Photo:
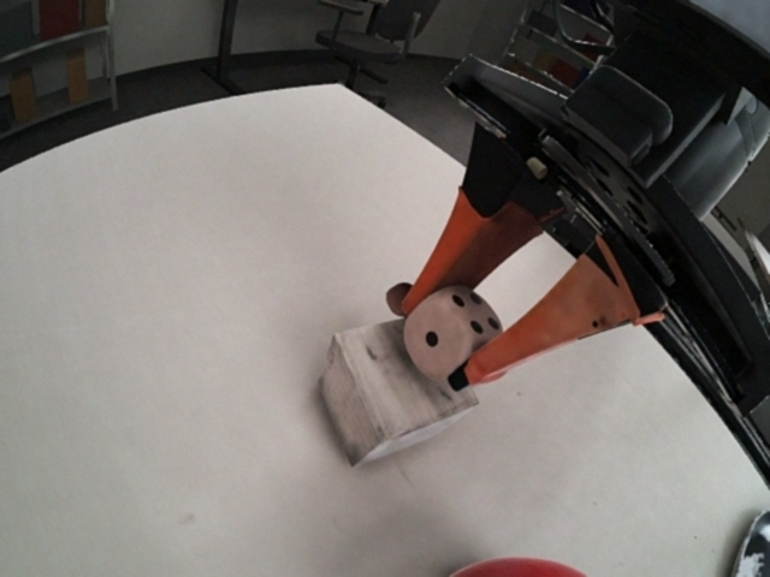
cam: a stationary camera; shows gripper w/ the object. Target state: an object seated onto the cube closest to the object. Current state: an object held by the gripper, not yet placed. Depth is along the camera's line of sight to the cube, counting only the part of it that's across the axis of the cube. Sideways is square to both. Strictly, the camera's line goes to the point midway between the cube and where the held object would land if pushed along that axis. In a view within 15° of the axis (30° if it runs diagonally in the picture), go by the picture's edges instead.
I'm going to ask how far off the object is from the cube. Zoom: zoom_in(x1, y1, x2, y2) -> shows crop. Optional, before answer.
zoom_in(260, 237, 600, 577)
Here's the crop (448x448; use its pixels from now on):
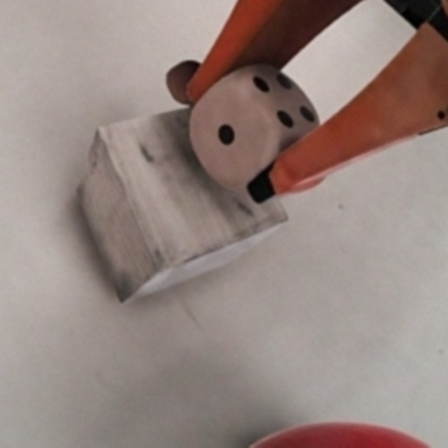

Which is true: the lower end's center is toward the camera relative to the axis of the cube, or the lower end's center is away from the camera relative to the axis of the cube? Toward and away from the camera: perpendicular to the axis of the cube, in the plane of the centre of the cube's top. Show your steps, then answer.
Lower end at [228, 154], cube at [196, 174]
Gap along the axis ≈ 9.3 mm
Pushed straight on, it lands at [216, 168]
Its miss has a component of 18.2 px away from the camera
Scale that way ≈ 2.65 px/mm
Offset = 18.2 / 2.65 = 6.9 mm
So: Away

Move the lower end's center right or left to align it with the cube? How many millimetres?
Left, 3.6 mm

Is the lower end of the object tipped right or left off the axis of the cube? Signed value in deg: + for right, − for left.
-6

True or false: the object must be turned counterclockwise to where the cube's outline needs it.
False

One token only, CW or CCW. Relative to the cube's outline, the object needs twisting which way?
CW

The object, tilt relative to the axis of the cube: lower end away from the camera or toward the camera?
Toward

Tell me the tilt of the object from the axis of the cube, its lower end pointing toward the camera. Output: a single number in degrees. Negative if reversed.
15
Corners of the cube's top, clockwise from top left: [95, 125], [224, 97], [291, 218], [157, 273]
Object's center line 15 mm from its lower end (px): [259, 124]
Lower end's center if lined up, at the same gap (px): [206, 161]
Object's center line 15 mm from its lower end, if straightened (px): [249, 128]
